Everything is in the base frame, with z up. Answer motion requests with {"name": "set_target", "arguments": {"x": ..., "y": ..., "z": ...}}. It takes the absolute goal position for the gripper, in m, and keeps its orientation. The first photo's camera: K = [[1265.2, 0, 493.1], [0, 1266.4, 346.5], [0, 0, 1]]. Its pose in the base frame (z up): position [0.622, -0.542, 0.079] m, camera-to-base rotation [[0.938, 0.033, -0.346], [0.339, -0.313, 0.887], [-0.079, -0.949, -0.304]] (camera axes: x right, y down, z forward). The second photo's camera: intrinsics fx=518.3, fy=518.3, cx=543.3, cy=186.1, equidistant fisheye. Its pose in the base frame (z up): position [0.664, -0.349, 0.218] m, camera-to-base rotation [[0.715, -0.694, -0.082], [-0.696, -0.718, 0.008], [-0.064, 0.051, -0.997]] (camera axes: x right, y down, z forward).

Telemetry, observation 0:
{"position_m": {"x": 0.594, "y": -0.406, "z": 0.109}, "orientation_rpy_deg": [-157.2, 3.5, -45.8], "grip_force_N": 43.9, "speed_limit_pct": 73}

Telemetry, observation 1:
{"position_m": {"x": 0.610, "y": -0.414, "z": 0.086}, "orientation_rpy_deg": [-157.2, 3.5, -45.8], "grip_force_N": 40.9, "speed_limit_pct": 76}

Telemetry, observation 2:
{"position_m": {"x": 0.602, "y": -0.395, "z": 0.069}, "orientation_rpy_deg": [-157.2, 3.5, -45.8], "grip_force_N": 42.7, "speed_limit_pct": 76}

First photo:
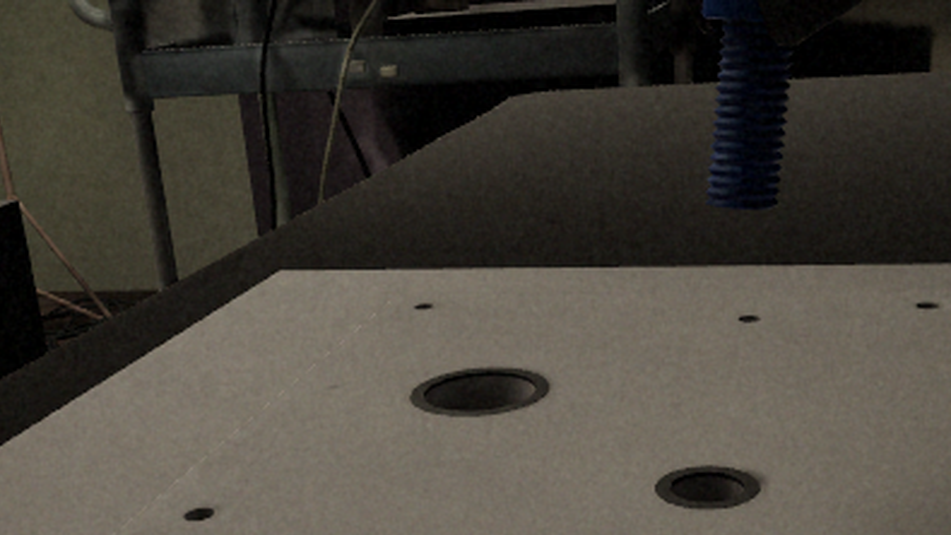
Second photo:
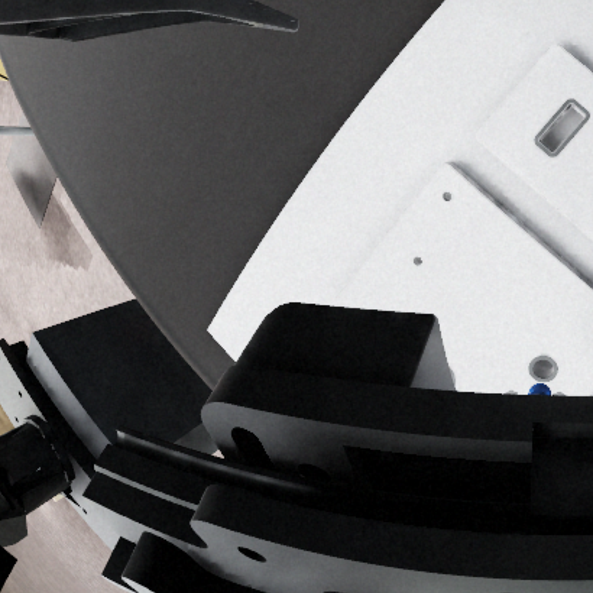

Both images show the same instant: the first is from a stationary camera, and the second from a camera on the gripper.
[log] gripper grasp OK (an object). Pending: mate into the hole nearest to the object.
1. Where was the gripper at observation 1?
{"x": 0.610, "y": -0.414, "z": 0.086}

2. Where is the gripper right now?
{"x": 0.602, "y": -0.395, "z": 0.069}
